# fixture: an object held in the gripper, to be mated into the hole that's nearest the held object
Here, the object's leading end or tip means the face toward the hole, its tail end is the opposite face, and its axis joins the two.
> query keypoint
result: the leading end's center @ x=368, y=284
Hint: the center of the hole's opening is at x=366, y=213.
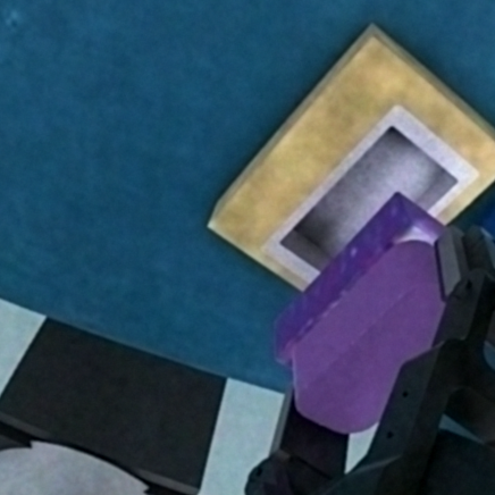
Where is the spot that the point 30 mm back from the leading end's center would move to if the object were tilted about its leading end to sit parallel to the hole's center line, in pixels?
x=368, y=347
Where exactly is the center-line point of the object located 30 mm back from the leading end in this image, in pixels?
x=383, y=344
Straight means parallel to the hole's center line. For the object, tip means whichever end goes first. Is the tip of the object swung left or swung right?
It's swung left.
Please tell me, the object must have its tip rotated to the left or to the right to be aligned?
To the right.
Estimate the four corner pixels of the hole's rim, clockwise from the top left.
x=391, y=124, x=459, y=181, x=344, y=288, x=278, y=243
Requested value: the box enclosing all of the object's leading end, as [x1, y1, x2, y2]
[273, 190, 467, 362]
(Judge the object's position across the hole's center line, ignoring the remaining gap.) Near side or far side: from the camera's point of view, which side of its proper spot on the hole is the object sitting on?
Far side
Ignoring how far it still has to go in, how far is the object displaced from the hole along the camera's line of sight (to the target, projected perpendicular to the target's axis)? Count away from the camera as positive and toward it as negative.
+8.4 mm
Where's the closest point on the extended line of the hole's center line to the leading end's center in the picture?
x=365, y=263
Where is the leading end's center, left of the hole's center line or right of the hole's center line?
right
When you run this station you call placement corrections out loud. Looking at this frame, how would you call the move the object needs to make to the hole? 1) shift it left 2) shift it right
1
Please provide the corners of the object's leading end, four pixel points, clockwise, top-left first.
x=397, y=190, x=467, y=241, x=344, y=362, x=273, y=322
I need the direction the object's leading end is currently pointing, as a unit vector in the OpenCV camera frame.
[-0.08, -0.48, 0.87]
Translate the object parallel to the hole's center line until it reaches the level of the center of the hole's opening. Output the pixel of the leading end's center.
x=369, y=232
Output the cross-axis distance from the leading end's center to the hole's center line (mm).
8.4 mm
